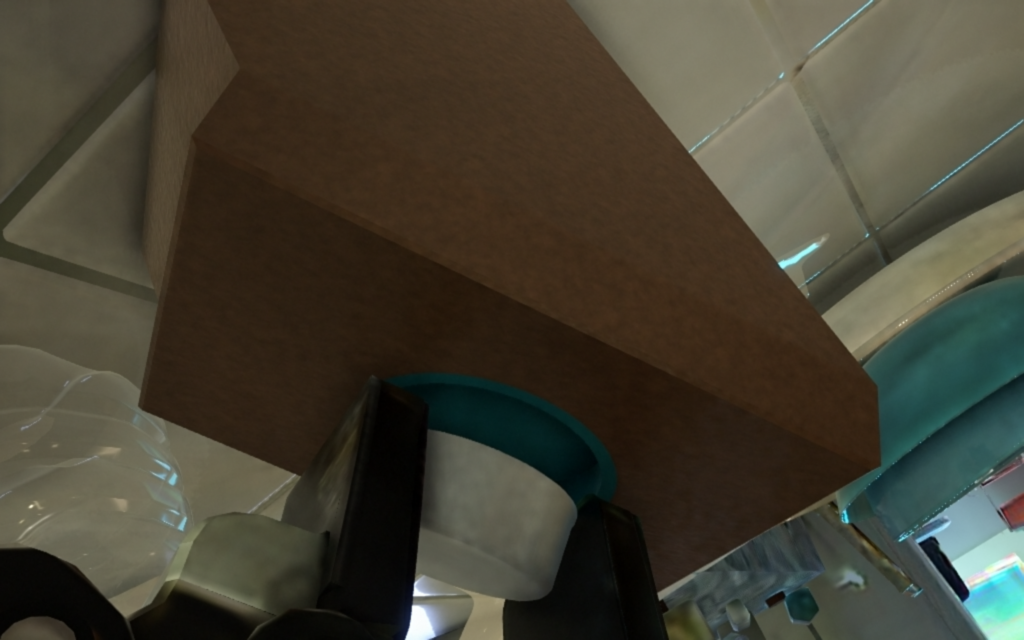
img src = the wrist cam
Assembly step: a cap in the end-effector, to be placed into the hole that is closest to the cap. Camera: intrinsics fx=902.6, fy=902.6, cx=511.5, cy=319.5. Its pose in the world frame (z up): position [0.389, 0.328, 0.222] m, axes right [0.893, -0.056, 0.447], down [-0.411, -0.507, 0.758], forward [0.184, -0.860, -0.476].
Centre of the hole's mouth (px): [479, 458]
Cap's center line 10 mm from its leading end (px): [443, 554]
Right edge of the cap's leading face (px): [576, 517]
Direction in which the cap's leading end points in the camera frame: [0.32, -0.82, 0.47]
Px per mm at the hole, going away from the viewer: 3.9
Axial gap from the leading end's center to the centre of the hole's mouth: 5 mm
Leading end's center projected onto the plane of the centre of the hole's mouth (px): [481, 446]
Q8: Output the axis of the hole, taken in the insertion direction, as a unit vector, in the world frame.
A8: [0.62, -0.18, -0.76]
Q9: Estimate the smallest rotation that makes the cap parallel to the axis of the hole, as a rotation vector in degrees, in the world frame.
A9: [-7, 6, -7]
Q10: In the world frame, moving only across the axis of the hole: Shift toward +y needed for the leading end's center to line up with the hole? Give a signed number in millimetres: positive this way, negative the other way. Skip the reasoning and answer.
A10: -3
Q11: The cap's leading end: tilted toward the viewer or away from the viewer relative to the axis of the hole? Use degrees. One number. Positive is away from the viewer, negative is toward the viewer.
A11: -11
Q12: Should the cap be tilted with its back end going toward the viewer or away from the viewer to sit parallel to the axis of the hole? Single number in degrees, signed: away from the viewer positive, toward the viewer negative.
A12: -11
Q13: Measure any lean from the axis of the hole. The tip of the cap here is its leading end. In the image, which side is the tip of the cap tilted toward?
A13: Right
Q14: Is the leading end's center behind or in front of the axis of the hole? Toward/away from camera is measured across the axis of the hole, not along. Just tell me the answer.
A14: In front
